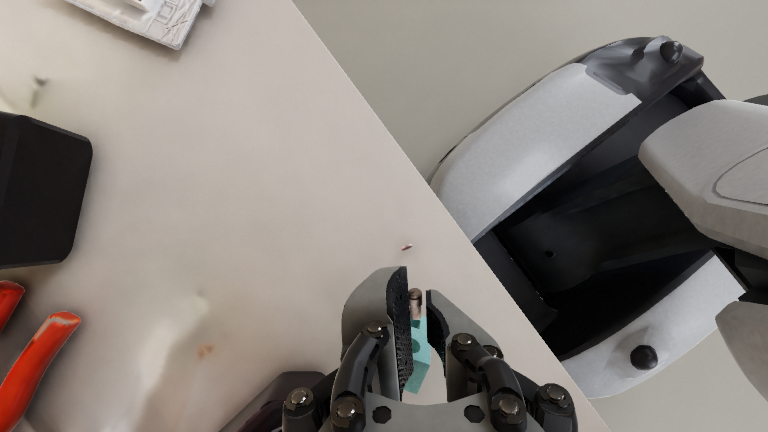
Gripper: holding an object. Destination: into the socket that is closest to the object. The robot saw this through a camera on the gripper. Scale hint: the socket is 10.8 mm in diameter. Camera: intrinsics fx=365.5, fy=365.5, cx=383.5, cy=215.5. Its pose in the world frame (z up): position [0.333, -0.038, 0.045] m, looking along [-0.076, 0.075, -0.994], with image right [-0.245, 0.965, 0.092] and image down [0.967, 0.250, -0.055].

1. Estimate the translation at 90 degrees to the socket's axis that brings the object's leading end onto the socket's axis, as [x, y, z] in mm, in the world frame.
[-0.8, 3.5, -1.4]

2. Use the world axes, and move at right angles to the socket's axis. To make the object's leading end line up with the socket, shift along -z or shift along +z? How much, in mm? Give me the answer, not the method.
1.4 mm -z

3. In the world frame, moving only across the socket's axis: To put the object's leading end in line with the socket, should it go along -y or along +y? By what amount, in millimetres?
3.5 mm +y

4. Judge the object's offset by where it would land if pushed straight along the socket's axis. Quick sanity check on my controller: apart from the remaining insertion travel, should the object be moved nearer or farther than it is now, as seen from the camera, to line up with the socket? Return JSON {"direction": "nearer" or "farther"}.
{"direction": "farther"}

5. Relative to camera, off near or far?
Near

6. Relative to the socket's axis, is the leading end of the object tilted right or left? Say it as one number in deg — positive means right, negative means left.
18

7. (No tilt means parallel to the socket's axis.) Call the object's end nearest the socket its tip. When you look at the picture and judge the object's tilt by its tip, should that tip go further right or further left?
The tip should go further left.

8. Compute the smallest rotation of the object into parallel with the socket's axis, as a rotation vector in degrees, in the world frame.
[-10, 0, -17]
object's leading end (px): (415, 317)
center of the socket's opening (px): (410, 344)
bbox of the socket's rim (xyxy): [401, 337, 420, 353]
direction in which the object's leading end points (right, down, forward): [0.08, 0.90, 0.43]
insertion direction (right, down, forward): [-0.26, 0.87, 0.42]
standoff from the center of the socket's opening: 20.4 mm
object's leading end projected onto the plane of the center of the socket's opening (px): (404, 345)
